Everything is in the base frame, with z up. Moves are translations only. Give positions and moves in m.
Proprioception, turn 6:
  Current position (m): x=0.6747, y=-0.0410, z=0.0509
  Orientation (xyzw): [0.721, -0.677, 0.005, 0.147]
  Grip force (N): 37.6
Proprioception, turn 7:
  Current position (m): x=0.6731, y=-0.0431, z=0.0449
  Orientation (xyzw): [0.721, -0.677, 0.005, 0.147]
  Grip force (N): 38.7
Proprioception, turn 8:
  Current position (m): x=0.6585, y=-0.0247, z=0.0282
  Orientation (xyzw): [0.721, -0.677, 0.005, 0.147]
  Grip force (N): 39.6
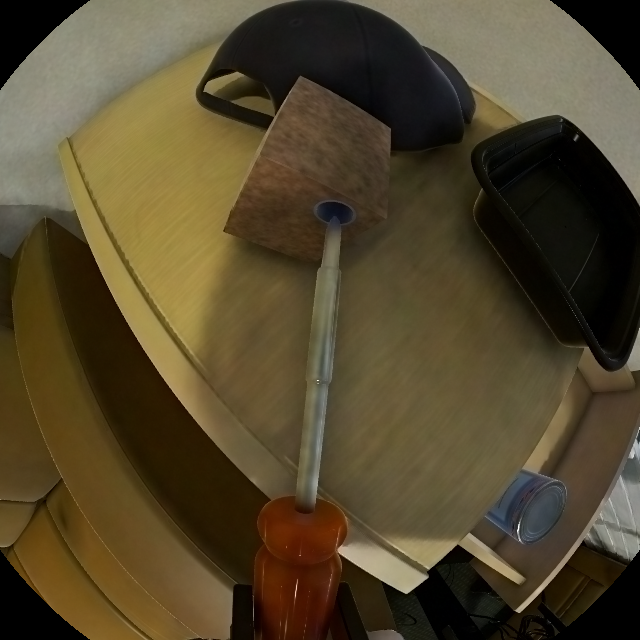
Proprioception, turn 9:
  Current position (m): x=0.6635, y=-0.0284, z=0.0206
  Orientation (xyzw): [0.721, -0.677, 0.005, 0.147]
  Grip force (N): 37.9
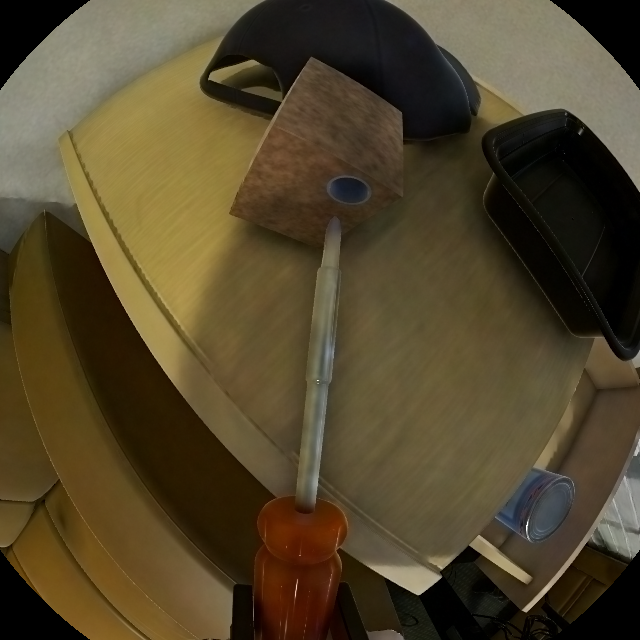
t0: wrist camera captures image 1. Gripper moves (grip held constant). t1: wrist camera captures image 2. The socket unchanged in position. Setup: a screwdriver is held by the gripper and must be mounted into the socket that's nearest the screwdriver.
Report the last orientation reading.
[0.721, -0.677, 0.005, 0.147]
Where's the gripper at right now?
x=0.6635, y=-0.0284, z=0.0206
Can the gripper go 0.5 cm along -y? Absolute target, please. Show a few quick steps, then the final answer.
Now at x=0.6635, y=-0.0284, z=0.0206
Move by x=0.0000, y=-0.0050, z=0.0000
x: 0.6635 + 0.0000 = 0.6635
y: -0.0284 - 0.0050 = -0.0334
z: 0.0206 + 0.0000 = 0.0206
Answer: x=0.6635, y=-0.0334, z=0.0206
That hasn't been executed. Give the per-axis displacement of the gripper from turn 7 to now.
x=-0.0096, y=0.0147, z=-0.0243
